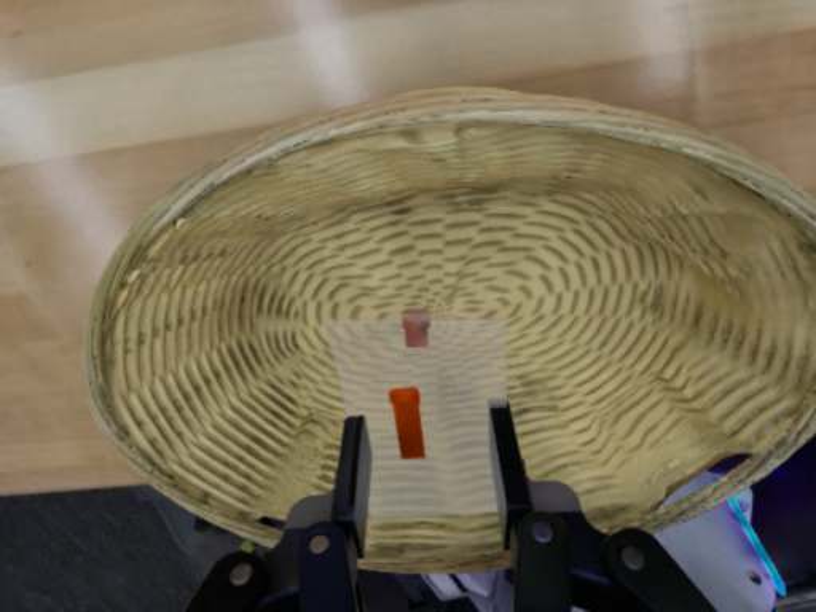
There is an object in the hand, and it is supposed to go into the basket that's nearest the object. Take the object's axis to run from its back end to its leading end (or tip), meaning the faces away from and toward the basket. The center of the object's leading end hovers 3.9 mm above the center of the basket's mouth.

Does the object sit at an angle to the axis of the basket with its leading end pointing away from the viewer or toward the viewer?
Toward
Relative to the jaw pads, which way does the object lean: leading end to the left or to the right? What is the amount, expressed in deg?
Hard to tell from this view: probably between 25° left and 25° right. A closer look or another angle would help.
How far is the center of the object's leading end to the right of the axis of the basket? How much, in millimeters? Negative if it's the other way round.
-3.8
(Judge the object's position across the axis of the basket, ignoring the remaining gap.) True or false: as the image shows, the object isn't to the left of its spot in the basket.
False
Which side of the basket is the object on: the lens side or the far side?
the far side
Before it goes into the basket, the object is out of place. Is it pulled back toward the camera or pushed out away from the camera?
Pushed out
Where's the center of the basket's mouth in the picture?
(440, 392)
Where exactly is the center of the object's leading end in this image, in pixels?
(428, 429)
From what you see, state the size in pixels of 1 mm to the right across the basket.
3.2
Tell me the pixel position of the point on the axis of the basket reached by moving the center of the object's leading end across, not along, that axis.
(440, 400)
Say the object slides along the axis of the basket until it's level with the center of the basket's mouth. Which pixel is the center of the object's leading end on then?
(428, 421)
